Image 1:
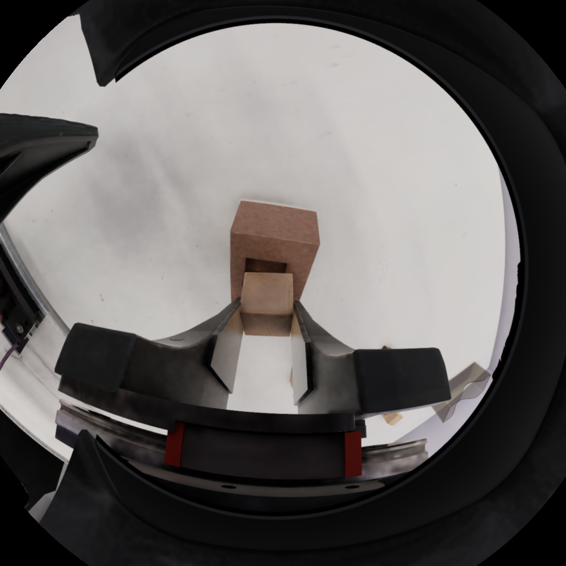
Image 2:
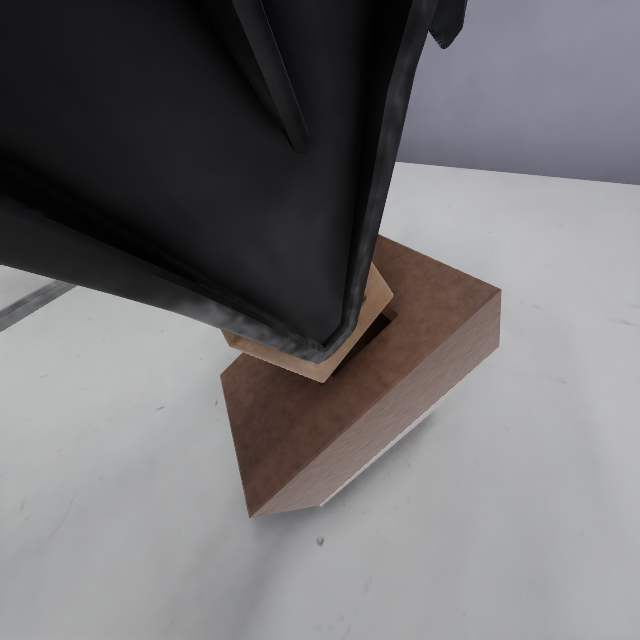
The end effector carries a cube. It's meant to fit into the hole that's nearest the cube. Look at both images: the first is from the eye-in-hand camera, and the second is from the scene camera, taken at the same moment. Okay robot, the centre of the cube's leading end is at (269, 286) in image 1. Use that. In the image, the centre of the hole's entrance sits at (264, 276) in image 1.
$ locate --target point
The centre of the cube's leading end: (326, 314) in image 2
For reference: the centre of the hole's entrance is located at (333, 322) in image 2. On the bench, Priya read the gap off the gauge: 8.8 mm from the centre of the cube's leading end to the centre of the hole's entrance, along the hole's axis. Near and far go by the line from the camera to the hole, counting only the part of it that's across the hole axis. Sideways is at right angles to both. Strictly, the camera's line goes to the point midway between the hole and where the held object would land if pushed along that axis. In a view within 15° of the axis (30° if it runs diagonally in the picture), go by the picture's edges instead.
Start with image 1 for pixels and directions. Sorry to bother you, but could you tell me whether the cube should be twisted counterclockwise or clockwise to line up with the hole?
Clockwise
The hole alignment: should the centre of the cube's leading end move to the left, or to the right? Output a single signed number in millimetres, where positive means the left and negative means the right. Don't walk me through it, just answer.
3.8
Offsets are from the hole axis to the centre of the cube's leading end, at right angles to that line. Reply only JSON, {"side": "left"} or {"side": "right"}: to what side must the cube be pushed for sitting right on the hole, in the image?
{"side": "left"}
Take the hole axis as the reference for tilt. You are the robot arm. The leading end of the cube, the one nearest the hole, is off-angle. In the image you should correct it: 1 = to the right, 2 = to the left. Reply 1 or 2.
1
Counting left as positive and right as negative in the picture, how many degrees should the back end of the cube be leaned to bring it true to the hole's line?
2°
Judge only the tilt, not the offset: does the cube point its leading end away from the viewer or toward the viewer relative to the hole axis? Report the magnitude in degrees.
3° toward
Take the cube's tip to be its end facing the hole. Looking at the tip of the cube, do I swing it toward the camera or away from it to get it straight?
Away
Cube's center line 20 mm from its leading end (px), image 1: (267, 312)
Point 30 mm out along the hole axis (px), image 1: (260, 312)
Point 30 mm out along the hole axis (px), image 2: (275, 267)
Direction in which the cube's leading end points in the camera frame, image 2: [0.55, 0.41, 0.73]
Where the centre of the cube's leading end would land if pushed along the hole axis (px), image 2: (339, 327)
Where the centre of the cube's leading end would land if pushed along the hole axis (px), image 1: (270, 276)
